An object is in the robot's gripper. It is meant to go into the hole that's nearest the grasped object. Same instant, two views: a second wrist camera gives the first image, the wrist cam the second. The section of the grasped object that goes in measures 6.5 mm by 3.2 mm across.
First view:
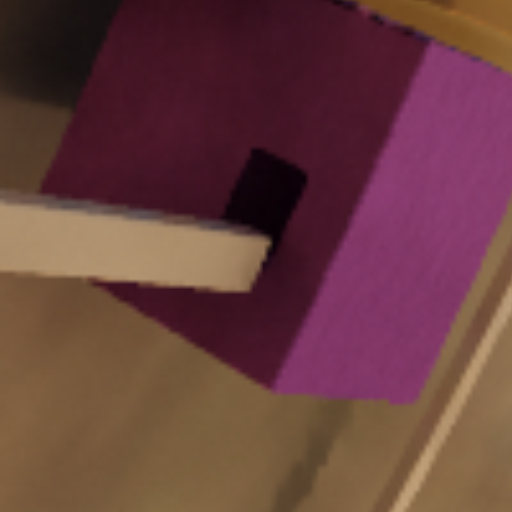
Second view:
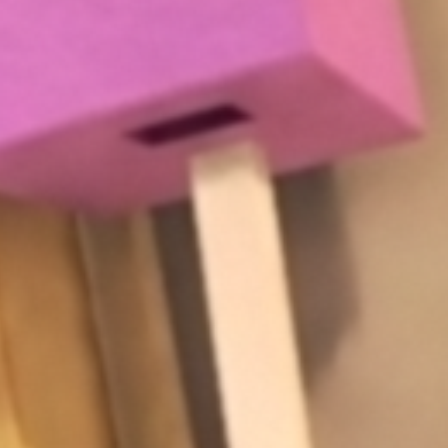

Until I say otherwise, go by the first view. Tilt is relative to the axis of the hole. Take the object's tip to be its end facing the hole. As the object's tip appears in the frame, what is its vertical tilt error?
Tip tilted up
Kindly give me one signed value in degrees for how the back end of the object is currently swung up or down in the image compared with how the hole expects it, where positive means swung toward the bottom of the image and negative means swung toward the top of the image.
+3°
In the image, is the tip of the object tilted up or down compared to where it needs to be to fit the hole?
up
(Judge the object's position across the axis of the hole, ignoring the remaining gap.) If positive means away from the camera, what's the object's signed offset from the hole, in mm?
-2.3 mm
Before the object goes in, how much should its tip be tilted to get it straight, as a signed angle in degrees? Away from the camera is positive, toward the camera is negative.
-4°
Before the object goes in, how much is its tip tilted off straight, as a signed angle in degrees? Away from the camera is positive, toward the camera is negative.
+4°
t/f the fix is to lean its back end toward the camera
false
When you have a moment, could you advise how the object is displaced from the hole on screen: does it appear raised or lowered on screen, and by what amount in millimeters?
Lowered, 5.0 mm
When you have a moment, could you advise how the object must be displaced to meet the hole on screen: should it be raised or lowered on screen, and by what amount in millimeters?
Raised, 5.0 mm
